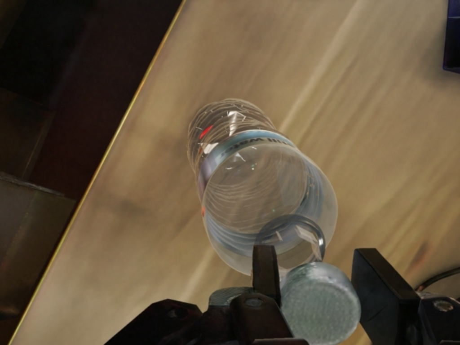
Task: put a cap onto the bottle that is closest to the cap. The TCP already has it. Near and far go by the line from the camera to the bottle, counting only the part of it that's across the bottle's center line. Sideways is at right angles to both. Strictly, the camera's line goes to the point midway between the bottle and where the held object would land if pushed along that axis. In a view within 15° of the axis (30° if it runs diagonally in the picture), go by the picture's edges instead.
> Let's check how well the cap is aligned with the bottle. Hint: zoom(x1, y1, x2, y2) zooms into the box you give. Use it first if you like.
zoom(230, 175, 400, 345)
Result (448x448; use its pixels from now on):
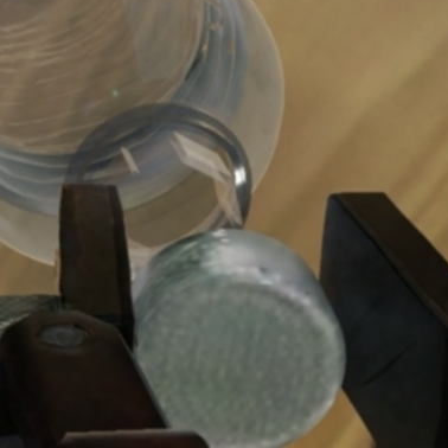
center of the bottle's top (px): (173, 220)
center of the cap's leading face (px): (222, 321)
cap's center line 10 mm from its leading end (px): (238, 370)
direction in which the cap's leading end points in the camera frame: [-0.03, -0.35, 0.94]
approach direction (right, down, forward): [-0.13, -0.32, 0.94]
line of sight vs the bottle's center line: 32 degrees
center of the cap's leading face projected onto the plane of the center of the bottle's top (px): (163, 205)
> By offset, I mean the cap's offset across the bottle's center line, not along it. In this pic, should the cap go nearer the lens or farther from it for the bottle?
Farther
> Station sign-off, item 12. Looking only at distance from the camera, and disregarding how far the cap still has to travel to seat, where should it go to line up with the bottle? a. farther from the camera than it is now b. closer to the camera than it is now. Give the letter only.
a
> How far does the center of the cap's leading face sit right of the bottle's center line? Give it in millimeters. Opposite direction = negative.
0
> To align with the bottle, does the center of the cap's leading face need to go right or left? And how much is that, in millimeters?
0 mm
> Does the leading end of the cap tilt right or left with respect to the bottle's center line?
right
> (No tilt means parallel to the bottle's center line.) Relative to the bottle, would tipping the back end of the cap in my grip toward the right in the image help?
Yes
